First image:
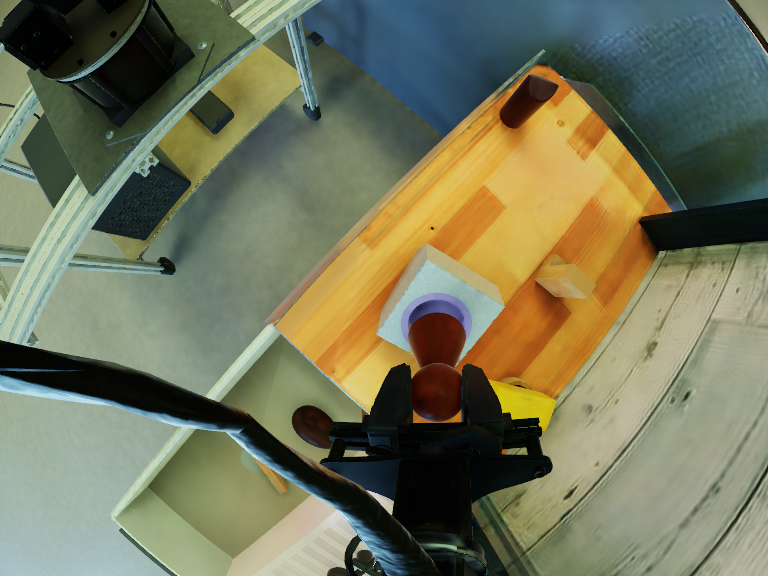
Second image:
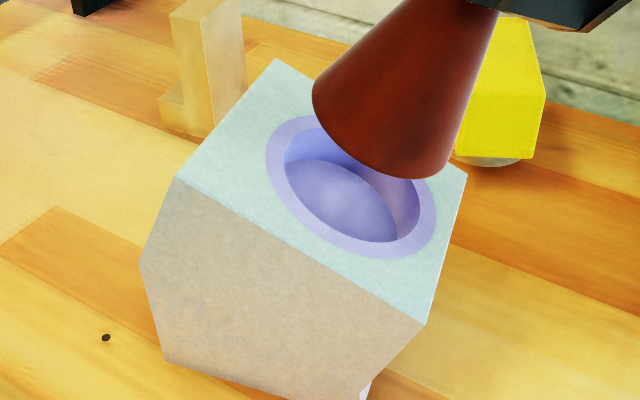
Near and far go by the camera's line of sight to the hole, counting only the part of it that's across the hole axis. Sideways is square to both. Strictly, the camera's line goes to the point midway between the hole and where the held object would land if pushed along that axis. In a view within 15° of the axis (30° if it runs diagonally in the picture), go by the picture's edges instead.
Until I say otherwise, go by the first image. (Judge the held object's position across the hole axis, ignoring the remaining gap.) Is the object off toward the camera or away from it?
toward
